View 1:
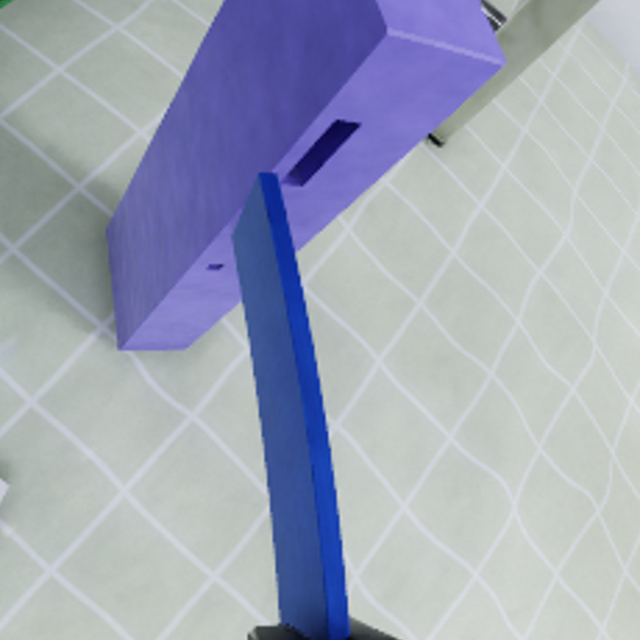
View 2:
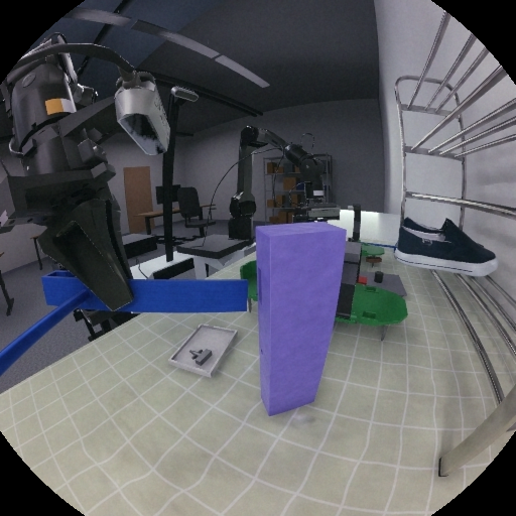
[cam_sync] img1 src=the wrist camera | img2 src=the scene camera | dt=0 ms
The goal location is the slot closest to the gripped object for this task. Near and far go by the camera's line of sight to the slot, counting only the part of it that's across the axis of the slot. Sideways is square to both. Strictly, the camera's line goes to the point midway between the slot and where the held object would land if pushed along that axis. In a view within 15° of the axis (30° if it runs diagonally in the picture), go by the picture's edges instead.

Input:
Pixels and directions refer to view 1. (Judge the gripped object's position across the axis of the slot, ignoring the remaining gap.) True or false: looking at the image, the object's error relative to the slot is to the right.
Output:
False
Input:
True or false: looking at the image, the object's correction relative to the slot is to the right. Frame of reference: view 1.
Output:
True
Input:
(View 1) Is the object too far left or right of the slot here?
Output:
left
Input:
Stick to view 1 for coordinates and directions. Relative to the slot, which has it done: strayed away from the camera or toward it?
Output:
away
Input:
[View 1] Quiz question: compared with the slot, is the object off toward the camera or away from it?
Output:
Away from it
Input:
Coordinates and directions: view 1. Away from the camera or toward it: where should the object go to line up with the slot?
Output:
Toward it
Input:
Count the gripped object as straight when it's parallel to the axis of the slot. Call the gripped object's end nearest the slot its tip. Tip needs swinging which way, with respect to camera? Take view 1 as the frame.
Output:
Toward the camera.
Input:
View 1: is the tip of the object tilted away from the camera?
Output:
yes
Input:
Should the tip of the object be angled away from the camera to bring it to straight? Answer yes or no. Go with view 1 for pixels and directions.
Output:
no
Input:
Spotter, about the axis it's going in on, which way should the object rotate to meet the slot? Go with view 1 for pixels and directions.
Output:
Clockwise
